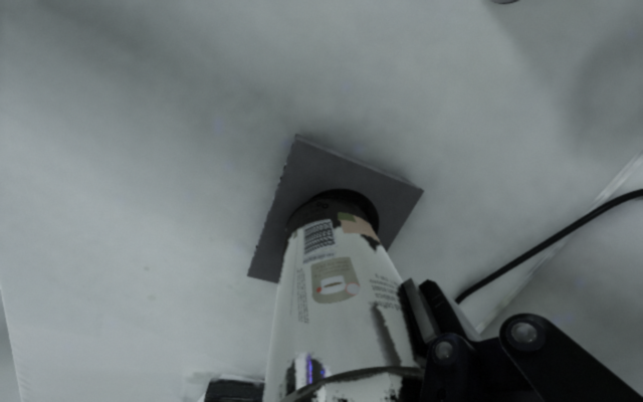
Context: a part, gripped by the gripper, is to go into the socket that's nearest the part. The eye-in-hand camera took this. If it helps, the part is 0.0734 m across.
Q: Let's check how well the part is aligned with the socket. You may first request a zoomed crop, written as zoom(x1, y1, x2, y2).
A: zoom(170, 92, 480, 402)
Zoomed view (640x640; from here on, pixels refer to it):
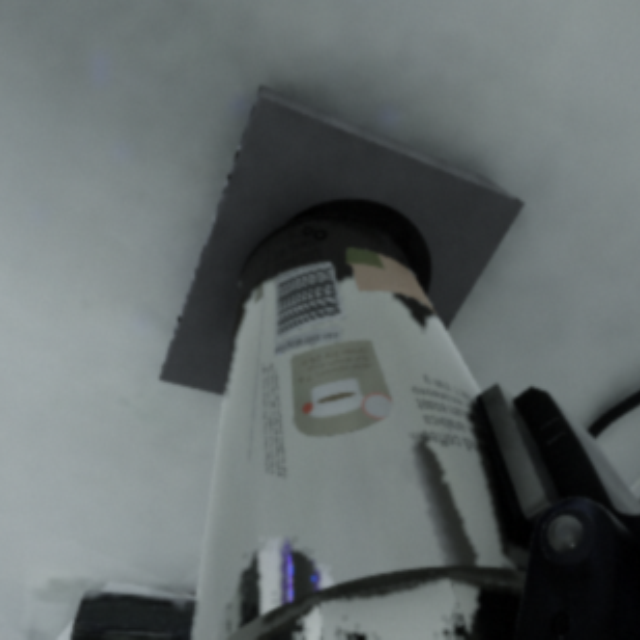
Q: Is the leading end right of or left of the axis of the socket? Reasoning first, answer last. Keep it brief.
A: Leading end at (325, 294), socket at (345, 281)
Gap along the axis ≈ 1.5 mm
Pushed straight in, it lands at (325, 293)
Its miss has a component of 22.2 px left
Scale that way ≈ 2.37 px/mm
Offset = 22.2 / 2.37 = 9.4 mm
So: Left
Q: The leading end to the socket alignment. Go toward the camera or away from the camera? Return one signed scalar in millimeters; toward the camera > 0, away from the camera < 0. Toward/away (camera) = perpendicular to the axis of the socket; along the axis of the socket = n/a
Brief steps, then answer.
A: Leading end at (325, 294), socket at (345, 281)
Gap along the axis ≈ 1.5 mm
Pushed straight in, it lands at (325, 293)
Its miss has a component of 5.7 px away from the camera
Scale that way ≈ 2.03 px/mm
Offset = 5.7 / 2.03 = 2.8 mm
So: +2.8
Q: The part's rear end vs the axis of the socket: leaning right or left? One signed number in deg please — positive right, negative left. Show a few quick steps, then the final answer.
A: Leading end at (325, 294)
50 mm back along its center line: (342, 381)
If it were straight, that would be at (344, 380)
The difference has a component of 2.1 px left
At about 3.15 px/mm, that's 2.1 / 3.15 = 0.7 mm
Its rear end leans asin(0.7 / 50) = 1° that way, so its leading end points right
So: -1
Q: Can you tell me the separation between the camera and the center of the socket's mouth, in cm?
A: 18.9 cm
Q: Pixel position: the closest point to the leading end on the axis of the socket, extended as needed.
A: (345, 283)
